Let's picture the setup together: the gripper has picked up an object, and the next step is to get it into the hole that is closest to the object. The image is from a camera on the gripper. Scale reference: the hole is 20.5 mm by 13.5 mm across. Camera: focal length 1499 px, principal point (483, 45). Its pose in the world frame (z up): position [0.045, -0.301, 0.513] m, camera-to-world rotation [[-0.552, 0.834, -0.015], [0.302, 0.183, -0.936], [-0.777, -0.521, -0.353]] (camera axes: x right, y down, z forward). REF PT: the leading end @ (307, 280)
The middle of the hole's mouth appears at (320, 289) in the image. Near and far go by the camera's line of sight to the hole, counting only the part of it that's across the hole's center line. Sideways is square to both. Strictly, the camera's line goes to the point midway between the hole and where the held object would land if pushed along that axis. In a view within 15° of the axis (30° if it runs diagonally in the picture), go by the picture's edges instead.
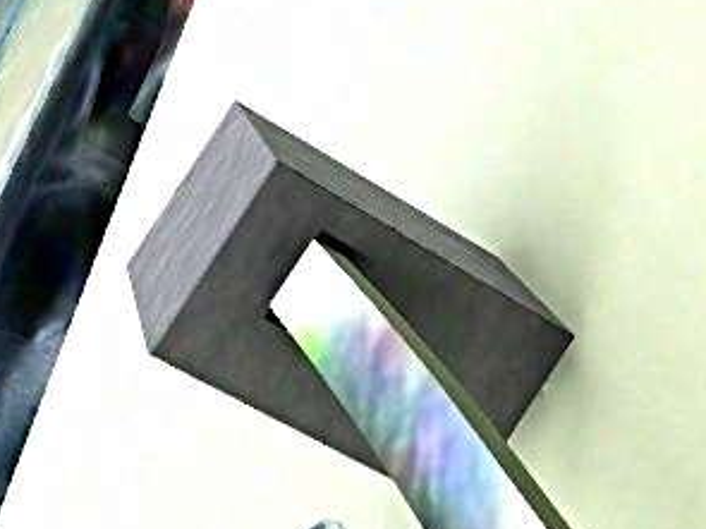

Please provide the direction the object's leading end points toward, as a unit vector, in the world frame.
[0.02, -0.99, 0.14]

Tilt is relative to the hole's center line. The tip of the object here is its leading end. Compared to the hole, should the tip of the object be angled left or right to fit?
Right.

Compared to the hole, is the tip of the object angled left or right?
Left.

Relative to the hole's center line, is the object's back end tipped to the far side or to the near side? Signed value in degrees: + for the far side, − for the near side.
6

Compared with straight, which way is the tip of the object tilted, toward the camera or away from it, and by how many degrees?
Toward the camera, 6°

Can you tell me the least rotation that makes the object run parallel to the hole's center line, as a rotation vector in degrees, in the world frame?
[8, 0, -1]

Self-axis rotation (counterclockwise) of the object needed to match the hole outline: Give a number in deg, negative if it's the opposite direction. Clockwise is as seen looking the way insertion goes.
2

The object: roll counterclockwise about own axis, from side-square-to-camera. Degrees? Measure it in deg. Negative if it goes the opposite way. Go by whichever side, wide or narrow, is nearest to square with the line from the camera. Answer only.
18

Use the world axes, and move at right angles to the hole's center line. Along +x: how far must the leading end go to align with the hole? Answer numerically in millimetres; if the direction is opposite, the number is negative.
1.6

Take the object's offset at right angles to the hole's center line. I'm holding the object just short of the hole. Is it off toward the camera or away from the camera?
It's off toward the camera.

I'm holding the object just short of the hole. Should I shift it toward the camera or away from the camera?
I should shift it away from the camera.

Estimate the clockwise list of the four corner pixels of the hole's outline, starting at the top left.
(321, 229), (377, 261), (320, 348), (263, 318)

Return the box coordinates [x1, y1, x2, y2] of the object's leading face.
[268, 238, 345, 322]

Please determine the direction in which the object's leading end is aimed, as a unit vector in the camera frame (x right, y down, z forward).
[-0.41, -0.24, 0.88]

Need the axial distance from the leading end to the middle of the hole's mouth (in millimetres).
7.3

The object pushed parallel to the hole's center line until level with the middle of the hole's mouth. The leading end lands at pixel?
(300, 268)

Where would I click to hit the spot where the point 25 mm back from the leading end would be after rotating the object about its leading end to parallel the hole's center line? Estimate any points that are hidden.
(335, 327)

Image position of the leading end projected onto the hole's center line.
(328, 302)
